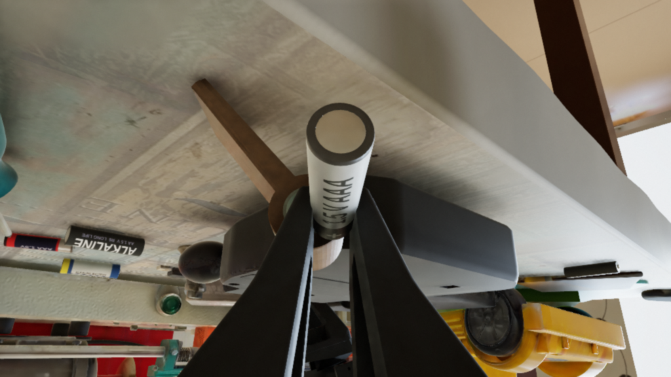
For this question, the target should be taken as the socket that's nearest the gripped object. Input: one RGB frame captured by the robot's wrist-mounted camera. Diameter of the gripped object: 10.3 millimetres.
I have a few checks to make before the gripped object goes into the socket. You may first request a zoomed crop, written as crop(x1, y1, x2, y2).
crop(240, 140, 390, 290)
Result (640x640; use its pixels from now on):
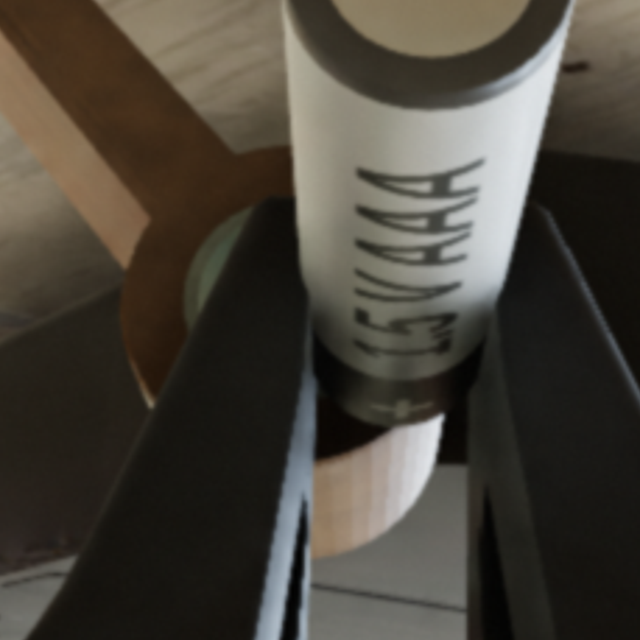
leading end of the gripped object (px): (395, 349)
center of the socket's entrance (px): (291, 298)
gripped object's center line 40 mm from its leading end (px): (424, 18)
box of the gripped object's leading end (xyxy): [309, 269, 481, 433]
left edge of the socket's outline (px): (197, 301)
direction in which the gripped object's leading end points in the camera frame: [-0.03, 0.38, 0.92]
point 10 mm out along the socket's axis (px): (285, 242)
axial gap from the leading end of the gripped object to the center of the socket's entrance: 6.3 mm
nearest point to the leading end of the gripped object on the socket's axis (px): (287, 264)
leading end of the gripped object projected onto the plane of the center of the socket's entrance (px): (393, 379)
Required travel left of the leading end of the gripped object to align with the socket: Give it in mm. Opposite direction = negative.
6.2
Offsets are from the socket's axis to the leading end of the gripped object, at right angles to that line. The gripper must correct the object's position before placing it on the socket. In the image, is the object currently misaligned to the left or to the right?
To the right
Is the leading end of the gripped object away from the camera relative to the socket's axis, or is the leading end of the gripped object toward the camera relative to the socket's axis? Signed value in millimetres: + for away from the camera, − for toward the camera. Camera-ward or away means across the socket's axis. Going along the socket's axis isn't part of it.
-5.4
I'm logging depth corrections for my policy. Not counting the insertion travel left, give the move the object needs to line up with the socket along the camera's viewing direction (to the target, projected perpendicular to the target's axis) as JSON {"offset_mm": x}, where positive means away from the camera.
{"offset_mm": 5.4}
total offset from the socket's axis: 8.2 mm
